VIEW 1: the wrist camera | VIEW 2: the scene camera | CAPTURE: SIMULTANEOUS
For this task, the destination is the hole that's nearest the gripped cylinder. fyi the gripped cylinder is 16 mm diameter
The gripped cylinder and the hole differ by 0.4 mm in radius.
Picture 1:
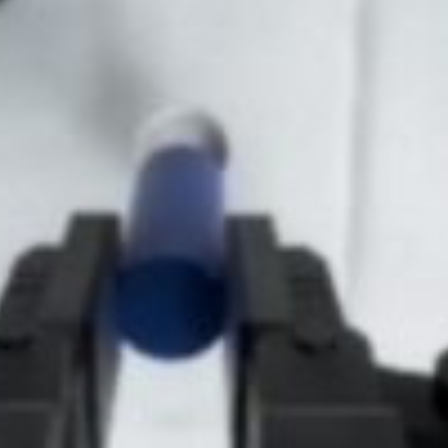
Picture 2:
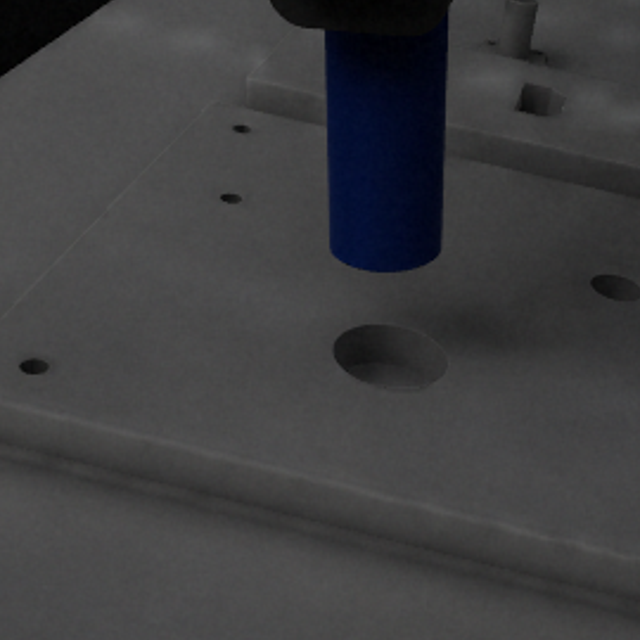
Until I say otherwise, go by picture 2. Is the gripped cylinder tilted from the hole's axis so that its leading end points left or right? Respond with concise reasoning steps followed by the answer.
Leading end at (385, 249)
30 mm back along its center line: (386, 39)
If it were straight, that would be at (417, 46)
The difference has a component of 31.4 px left
At about 7.71 px/mm, that's 31.4 / 7.71 = 4.1 mm
Its back end leans asin(4.1 / 30) = 8° that way, so its leading end points right
Final answer: Right
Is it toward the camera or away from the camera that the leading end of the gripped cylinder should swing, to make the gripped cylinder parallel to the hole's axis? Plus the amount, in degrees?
Away, 2°
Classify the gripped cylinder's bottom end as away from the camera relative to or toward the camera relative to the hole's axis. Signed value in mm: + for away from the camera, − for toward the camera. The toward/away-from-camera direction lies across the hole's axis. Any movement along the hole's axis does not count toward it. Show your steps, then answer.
Leading end at (385, 249), hole at (391, 354)
Gap along the axis ≈ 17.1 mm
Pushed straight in, it lands at (370, 348)
Its miss has a component of 2.8 px away from the camera
Scale that way ≈ 3.59 px/mm
Offset = 2.8 / 3.59 = 0.8 mm
Final answer: +0.8
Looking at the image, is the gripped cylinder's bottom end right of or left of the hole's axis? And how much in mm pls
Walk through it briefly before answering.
Leading end at (385, 249), hole at (391, 354)
Gap along the axis ≈ 17.1 mm
Pushed straight in, it lands at (370, 348)
Its miss has a component of 21.4 px left
Scale that way ≈ 6.66 px/mm
Offset = 21.4 / 6.66 = 3.2 mm
Final answer: Left, 3.2 mm
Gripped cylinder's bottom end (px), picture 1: (179, 186)
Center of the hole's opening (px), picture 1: (181, 151)
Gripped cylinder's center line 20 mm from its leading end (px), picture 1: (176, 229)
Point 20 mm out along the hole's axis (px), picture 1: (181, 171)
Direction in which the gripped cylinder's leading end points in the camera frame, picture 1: [-0.01, -0.30, 0.95]
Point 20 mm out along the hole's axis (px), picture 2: (410, 237)
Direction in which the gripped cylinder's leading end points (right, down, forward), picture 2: [-0.03, 0.85, 0.53]
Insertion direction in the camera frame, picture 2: [-0.16, 0.81, 0.56]
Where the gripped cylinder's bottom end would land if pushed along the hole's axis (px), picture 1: (180, 167)
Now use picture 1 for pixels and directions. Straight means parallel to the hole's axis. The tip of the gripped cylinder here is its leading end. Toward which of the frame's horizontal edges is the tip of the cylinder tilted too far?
Toward the top edge
